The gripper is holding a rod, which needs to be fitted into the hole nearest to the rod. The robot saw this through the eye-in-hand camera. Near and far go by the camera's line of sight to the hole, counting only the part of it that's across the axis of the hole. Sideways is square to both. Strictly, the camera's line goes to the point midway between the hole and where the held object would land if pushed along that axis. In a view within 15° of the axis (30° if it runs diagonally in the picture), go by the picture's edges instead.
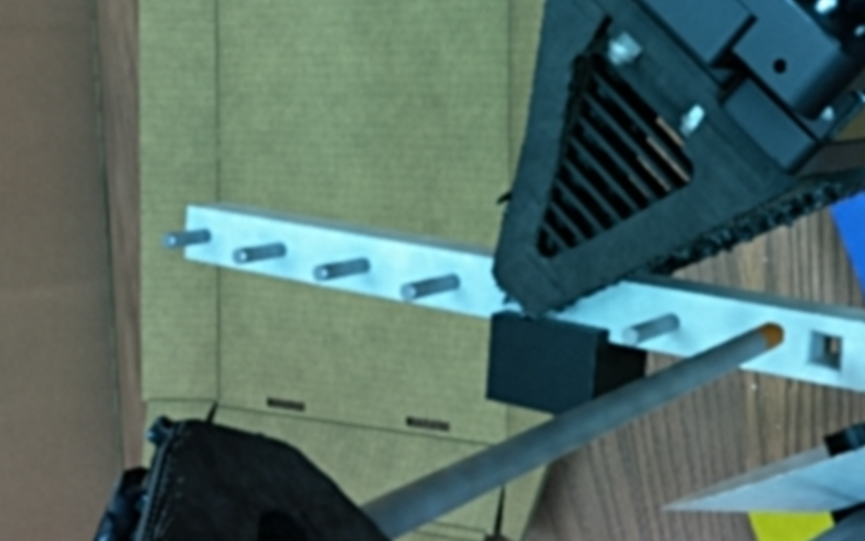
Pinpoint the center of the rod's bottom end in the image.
(779, 331)
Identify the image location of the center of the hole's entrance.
(824, 350)
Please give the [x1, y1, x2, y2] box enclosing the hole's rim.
[808, 332, 841, 368]
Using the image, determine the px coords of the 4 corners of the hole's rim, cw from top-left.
(810, 332), (841, 337), (838, 368), (808, 363)
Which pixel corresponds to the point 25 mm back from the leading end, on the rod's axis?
(732, 353)
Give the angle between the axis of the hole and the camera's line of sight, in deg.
21°
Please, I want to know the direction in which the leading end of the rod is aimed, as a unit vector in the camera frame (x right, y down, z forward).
[0.49, -0.07, 0.87]
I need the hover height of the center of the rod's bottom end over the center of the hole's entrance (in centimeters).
1.26 cm
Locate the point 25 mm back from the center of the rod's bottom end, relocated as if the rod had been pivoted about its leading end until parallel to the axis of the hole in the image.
(730, 349)
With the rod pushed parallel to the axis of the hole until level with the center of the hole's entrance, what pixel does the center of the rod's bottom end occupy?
(800, 323)
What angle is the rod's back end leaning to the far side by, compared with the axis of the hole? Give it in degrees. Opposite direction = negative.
0
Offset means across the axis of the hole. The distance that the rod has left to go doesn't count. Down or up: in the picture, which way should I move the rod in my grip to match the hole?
down
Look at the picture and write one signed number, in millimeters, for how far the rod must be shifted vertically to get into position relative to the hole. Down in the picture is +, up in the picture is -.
+6.8 mm
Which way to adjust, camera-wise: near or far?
Near.
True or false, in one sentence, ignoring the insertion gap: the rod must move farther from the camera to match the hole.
False, it must not move farther from the camera.
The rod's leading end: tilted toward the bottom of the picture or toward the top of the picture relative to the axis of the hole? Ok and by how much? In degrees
up, 2°
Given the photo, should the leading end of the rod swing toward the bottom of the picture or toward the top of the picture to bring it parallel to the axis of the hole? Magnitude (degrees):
down, 2°
